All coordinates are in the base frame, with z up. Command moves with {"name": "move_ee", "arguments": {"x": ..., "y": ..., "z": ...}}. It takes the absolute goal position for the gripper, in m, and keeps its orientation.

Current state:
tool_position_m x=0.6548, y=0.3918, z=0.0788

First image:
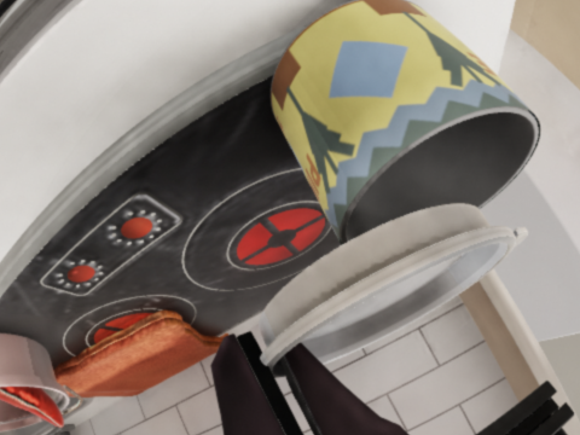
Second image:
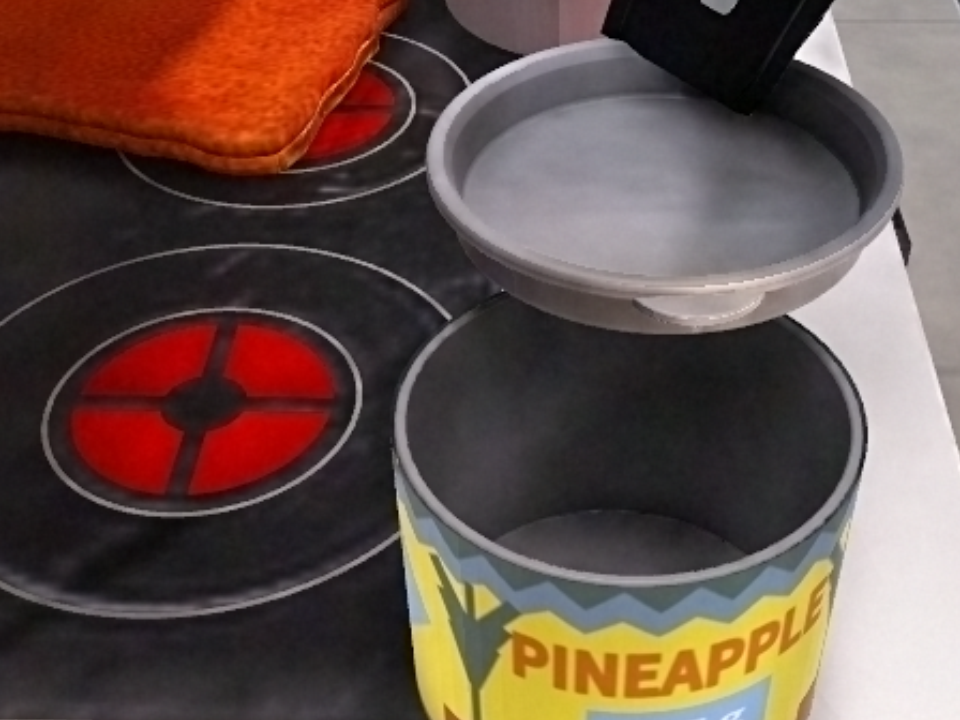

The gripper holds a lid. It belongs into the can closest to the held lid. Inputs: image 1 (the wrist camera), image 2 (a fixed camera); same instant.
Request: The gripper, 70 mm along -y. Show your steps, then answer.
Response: Now at x=0.6548, y=0.3918, z=0.0788
Move by x=0.0000, y=-0.0700, z=0.0000
x: 0.6548 + 0.0000 = 0.6548
y: 0.3918 - 0.0700 = 0.3218
z: 0.0788 + 0.0000 = 0.0788
Answer: {"name": "move_ee", "arguments": {"x": 0.6548, "y": 0.3218, "z": 0.0788}}
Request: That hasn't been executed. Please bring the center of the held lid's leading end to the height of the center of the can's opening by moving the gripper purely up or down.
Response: {"name": "move_ee", "arguments": {"x": 0.6548, "y": 0.3918, "z": 0.0655}}
